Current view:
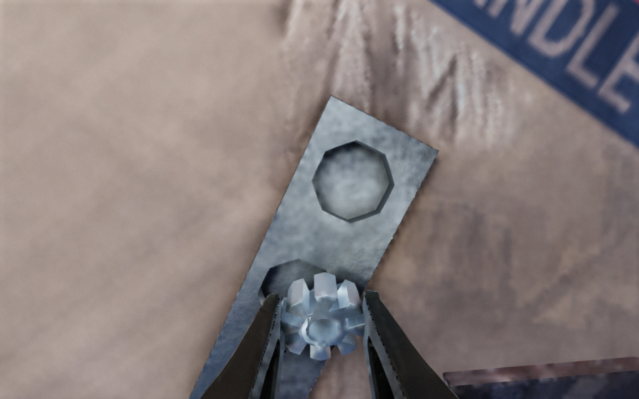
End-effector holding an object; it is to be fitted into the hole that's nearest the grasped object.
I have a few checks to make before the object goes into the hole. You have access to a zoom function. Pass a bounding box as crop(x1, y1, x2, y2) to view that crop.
crop(180, 189, 390, 399)
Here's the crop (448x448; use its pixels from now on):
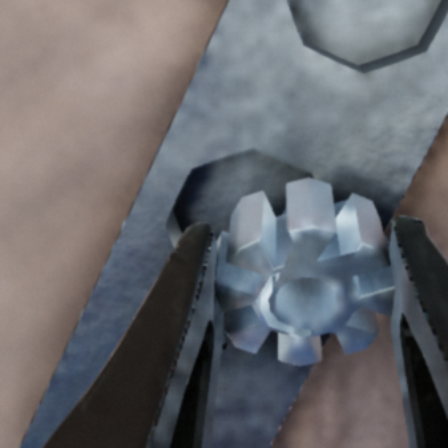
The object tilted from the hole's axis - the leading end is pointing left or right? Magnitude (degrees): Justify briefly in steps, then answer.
Leading end at (303, 246)
10 mm back along its center line: (305, 291)
If it were straight, that would be at (305, 279)
The difference has a component of 0.4 px right
At about 5.91 px/mm, that's 0.4 / 5.91 = 0.1 mm
Its rear end leans asin(0.1 / 10) = 1° that way, so its leading end points left
Answer: left, 1 degree
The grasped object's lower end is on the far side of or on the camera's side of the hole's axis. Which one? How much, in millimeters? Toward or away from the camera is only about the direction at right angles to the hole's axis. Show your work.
Leading end at (303, 246), hole at (249, 227)
Gap along the axis ≈ 9.4 mm
Pushed straight in, it lands at (301, 221)
Its miss has a component of 6.8 px towards the camera
Scale that way ≈ 4.6 px/mm
Offset = 6.8 / 4.6 = 1.5 mm
Answer: camera's side, 1.5 mm
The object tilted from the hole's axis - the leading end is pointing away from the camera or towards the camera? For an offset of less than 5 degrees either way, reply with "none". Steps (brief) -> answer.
If it were straight, the object would be seen about 31° from end-on
It's seen about 45° from end-on
Its rear end leans 45 - 31 = 14° away from the camera, so its leading end points towards the camera
Answer: towards
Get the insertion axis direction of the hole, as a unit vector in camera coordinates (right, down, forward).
[-0.03, -0.15, 0.99]
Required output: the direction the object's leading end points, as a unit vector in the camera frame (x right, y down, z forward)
[-0.03, -0.39, 0.92]
